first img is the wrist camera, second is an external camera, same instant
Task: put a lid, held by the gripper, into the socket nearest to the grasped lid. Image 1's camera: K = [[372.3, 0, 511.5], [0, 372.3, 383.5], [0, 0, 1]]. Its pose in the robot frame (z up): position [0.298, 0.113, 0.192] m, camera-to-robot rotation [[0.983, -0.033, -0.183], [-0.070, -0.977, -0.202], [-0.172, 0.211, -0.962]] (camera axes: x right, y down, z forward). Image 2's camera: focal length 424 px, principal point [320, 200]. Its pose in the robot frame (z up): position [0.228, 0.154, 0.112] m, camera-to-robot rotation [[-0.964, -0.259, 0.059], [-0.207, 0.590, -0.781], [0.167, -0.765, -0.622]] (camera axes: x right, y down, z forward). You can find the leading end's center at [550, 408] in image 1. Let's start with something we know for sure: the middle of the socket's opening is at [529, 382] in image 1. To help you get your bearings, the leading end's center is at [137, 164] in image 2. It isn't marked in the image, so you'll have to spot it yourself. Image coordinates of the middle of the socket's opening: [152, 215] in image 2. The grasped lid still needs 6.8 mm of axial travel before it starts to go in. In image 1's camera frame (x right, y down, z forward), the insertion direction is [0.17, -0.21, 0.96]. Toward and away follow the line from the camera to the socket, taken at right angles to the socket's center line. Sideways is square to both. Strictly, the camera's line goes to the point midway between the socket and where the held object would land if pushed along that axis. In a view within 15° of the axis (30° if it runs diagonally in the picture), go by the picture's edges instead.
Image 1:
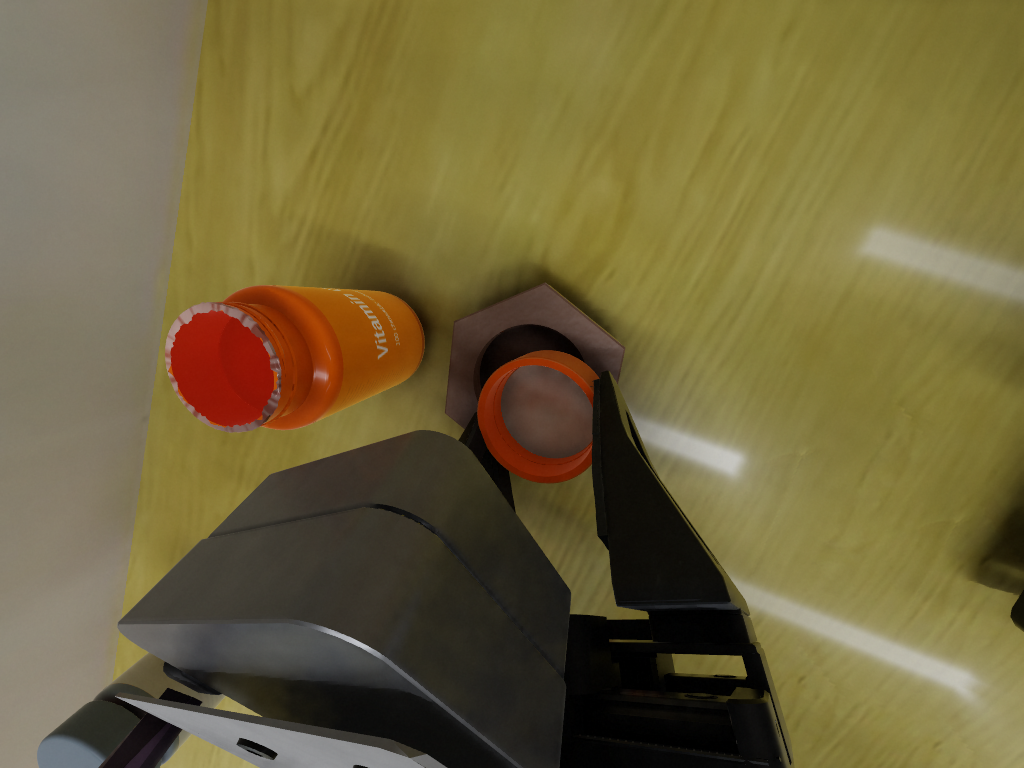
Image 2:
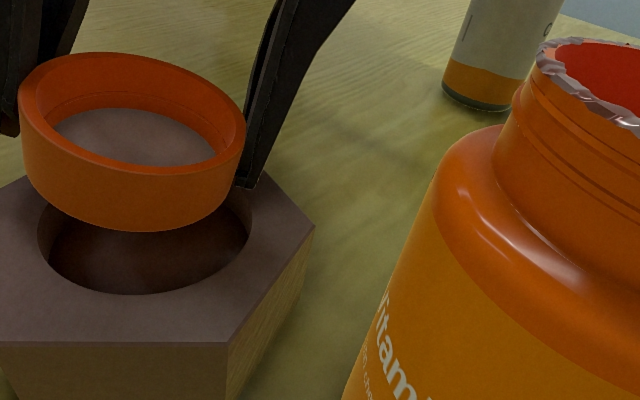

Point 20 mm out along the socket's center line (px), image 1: [522, 393]
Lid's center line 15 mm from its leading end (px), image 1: [539, 419]
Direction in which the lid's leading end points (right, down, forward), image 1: [0.37, -0.24, 0.90]
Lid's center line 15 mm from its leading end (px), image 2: [143, 118]
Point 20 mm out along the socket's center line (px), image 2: [146, 149]
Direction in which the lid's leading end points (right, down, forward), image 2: [-0.37, 0.71, 0.60]
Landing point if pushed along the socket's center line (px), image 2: [139, 184]
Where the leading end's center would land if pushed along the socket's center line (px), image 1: [551, 403]
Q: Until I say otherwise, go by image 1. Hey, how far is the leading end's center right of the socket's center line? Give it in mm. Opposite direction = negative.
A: +9.8
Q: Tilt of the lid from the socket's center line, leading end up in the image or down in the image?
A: Up
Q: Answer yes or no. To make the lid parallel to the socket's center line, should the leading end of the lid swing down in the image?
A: Yes
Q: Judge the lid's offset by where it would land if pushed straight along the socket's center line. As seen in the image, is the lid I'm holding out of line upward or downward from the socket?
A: downward
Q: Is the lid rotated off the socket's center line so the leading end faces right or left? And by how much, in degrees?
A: Right, 11.7°
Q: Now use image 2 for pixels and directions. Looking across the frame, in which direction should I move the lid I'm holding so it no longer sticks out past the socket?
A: To the right.
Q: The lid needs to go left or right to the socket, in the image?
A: Right
